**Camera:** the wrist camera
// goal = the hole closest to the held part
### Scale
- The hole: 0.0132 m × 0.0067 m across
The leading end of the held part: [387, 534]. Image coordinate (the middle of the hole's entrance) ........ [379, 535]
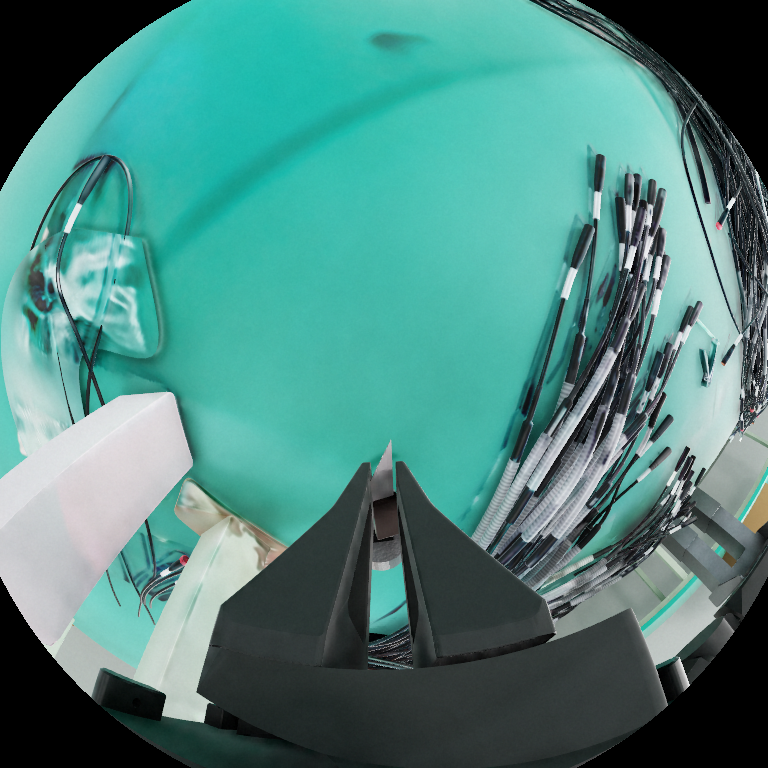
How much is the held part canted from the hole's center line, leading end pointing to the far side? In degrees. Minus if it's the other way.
-5
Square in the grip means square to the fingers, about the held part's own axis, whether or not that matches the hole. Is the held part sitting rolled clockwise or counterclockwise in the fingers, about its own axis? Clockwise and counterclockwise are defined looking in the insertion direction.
counterclockwise
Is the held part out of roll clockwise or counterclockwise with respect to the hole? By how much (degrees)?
counterclockwise, 11 degrees
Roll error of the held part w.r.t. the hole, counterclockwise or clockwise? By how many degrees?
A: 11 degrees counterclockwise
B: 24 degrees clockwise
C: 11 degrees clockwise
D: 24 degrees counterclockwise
A
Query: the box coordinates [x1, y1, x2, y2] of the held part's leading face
[375, 527, 399, 541]
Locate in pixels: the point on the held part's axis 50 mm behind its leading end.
[381, 470]
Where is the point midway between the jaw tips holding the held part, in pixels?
[383, 473]
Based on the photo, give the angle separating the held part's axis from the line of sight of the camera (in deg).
26 degrees
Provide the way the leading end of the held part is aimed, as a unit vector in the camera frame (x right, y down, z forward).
[0.05, 0.81, 0.58]
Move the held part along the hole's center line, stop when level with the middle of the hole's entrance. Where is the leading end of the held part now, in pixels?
[387, 535]
